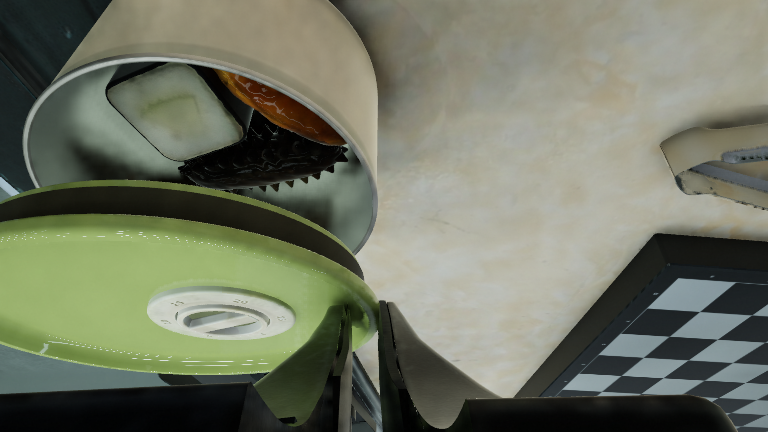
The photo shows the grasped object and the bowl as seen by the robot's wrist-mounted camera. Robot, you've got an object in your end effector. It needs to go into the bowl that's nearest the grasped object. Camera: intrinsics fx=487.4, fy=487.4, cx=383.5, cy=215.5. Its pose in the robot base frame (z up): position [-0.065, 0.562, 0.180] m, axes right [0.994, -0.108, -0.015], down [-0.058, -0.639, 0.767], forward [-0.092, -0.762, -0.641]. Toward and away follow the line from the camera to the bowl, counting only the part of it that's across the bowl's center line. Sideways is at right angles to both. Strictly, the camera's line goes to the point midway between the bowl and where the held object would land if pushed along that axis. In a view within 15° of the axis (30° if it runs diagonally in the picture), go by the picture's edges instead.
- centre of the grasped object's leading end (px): (189, 278)
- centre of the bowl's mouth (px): (213, 202)
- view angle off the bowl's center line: 52°
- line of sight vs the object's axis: 68°
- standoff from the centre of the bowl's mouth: 30.8 mm
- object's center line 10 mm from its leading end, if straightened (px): (179, 306)
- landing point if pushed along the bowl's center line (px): (213, 203)
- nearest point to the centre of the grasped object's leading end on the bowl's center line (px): (189, 277)

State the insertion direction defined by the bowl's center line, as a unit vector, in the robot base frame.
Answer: [0.00, 0.00, -1.00]

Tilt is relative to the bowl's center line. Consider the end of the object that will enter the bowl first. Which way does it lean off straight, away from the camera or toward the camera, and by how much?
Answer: Toward the camera, 7°

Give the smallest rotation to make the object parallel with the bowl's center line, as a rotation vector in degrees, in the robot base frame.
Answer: [-9, -2, 0]

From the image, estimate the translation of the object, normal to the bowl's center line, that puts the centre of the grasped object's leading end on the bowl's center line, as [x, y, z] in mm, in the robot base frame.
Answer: [0.4, 0.5, 0.0]

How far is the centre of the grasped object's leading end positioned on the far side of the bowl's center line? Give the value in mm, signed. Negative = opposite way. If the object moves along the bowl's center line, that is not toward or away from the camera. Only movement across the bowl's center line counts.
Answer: 0.6

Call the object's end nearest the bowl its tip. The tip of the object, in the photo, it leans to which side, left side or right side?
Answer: left

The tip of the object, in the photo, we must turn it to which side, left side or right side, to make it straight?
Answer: right
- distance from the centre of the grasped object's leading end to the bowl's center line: 0.6 mm
